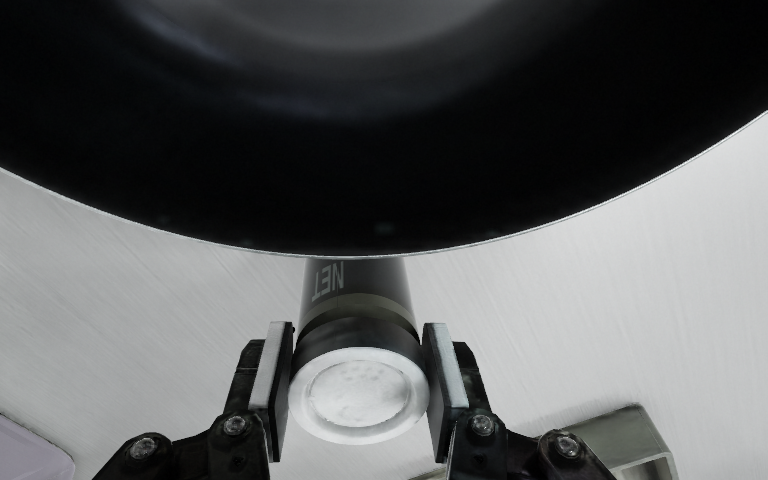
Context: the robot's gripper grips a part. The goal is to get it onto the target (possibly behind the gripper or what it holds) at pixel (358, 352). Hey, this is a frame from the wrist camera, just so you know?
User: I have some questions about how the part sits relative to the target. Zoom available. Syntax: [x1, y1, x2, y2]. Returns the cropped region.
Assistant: [250, 240, 470, 460]
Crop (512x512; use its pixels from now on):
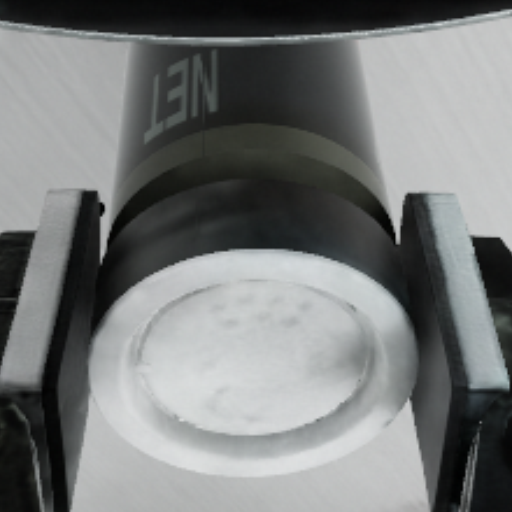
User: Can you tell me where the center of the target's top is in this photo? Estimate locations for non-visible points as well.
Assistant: [252, 260]
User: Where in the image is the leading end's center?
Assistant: [251, 295]
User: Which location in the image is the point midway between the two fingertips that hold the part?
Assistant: [252, 230]
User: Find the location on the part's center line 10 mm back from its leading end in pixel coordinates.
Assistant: [253, 356]
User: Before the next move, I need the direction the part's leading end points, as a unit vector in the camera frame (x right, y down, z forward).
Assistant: [-0.06, -0.54, 0.84]
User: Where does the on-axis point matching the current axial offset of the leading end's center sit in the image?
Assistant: [253, 310]
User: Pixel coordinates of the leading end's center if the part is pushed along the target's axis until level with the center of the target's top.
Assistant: [250, 246]
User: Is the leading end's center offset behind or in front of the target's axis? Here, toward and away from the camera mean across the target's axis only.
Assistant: In front
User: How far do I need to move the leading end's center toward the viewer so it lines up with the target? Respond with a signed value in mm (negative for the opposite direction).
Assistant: -2.8
